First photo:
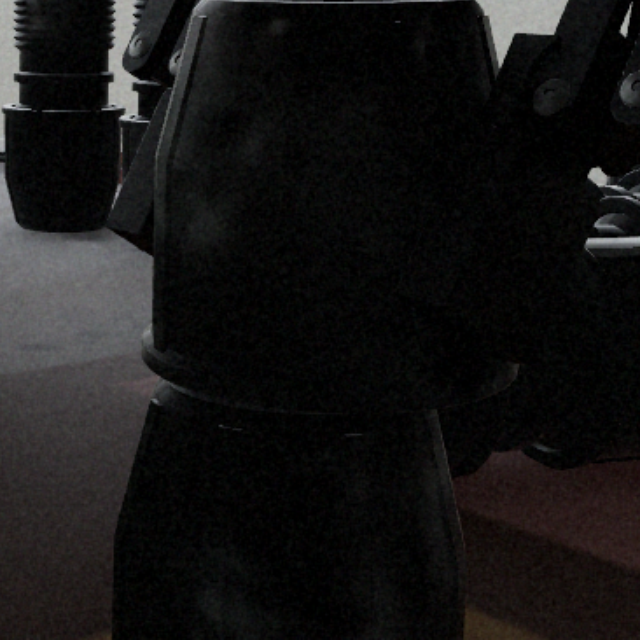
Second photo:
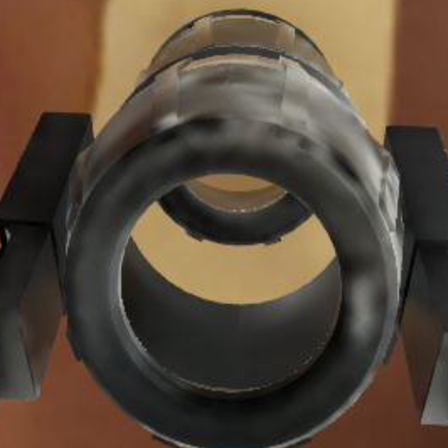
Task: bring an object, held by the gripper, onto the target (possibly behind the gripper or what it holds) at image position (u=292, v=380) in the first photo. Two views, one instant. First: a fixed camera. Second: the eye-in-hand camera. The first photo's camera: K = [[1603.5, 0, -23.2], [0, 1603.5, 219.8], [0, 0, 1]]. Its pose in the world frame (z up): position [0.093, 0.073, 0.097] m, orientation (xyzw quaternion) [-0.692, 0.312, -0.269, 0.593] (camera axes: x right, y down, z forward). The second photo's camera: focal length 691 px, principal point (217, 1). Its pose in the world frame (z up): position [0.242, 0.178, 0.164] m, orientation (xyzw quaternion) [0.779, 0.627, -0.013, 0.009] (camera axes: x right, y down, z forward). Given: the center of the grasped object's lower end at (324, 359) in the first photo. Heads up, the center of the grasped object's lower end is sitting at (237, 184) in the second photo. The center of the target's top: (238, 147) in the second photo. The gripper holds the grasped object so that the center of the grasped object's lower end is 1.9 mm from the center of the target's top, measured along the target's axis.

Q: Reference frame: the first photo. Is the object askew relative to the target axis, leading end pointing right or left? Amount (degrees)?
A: right, 0.3°
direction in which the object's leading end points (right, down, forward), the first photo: [0.01, 0.98, 0.18]
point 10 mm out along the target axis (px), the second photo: (238, 161)
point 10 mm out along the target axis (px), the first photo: (294, 302)
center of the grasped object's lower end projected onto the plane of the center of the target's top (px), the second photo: (237, 181)
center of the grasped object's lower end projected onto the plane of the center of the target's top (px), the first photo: (324, 374)
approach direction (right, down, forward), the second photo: [0.03, 0.00, 1.00]
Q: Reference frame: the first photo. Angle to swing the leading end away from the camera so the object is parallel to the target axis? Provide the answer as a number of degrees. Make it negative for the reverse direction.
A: -1.9
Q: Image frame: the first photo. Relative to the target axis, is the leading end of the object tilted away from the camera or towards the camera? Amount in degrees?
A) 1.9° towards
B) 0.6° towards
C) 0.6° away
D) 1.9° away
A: D
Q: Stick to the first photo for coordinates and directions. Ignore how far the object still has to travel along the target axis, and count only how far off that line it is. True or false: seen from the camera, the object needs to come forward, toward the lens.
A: True
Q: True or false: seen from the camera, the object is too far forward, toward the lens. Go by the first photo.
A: False
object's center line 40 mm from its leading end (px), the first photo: (334, 45)
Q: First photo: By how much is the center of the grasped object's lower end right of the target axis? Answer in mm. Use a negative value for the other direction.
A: 3.9
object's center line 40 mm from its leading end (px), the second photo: (230, 269)
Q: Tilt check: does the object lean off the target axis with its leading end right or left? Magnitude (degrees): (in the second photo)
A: right, 1.0°
